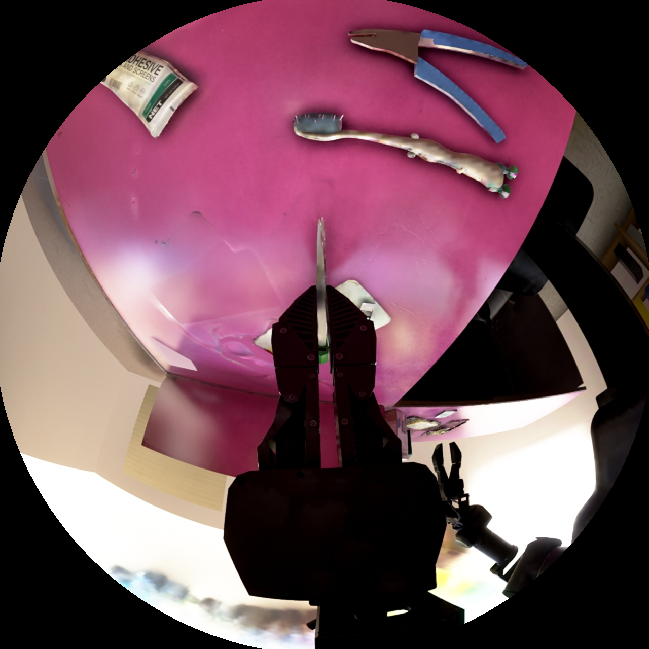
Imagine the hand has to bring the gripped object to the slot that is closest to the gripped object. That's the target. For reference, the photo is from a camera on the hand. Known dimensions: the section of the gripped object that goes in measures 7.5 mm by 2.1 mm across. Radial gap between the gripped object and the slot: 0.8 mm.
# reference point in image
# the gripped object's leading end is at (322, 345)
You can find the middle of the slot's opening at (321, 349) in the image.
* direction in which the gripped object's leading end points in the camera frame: [-0.01, 0.64, 0.77]
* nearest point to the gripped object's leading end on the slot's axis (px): (321, 348)
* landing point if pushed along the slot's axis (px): (322, 346)
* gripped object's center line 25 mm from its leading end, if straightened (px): (322, 330)
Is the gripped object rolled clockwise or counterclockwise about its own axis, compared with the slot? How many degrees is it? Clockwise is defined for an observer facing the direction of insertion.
Hard to tell from this view: somewhere between 25° clockwise and 14° counterclockwise. I'd look again from closer, or from another side.
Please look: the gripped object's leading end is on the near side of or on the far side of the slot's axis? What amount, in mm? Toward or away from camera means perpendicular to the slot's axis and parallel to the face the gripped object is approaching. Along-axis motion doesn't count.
far side, 4 mm
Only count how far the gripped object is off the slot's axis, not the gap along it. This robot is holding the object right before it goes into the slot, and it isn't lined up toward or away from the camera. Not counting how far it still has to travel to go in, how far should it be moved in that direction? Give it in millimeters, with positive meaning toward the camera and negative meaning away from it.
+4 mm
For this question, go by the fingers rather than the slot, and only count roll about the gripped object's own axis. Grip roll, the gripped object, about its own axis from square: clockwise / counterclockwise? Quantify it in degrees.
Unclear from this view: somewhere between 26° clockwise and 13° counterclockwise. I'd look again from closer, or from another side.
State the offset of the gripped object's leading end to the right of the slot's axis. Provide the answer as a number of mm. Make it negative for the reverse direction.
1
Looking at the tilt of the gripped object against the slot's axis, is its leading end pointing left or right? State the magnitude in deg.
0°
